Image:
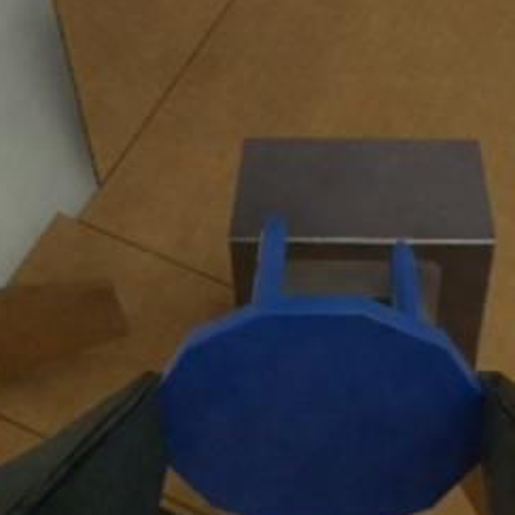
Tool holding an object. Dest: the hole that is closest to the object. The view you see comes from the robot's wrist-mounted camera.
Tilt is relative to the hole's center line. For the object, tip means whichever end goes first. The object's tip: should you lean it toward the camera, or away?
toward

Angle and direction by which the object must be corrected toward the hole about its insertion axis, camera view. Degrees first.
14° counterclockwise

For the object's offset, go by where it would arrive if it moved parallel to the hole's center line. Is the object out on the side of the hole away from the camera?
No

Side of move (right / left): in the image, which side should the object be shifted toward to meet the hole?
Right
